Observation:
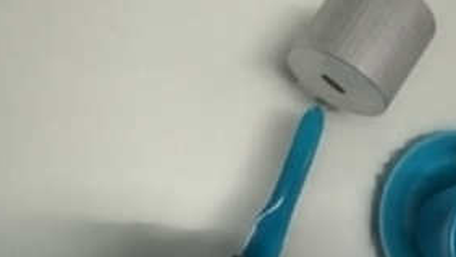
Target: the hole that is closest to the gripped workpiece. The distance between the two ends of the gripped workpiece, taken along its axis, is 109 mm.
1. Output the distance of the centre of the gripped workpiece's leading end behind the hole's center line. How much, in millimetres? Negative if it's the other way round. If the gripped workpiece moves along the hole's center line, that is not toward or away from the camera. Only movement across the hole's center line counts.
3.7

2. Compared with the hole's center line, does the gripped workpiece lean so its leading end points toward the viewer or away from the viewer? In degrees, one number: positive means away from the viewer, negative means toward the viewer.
0

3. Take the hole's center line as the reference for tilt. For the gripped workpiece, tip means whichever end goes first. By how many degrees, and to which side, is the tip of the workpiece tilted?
13° to the left

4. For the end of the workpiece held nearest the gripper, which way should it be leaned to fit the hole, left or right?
left

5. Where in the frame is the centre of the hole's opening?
(333, 84)

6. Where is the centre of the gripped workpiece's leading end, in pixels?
(318, 107)

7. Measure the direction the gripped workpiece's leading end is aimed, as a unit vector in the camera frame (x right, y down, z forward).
[0.38, -0.91, 0.18]

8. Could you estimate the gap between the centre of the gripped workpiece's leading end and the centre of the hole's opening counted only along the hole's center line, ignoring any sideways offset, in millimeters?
12.2 mm

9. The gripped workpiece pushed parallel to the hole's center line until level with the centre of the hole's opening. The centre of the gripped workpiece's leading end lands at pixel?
(332, 87)

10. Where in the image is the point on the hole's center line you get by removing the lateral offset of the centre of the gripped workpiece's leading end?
(319, 104)
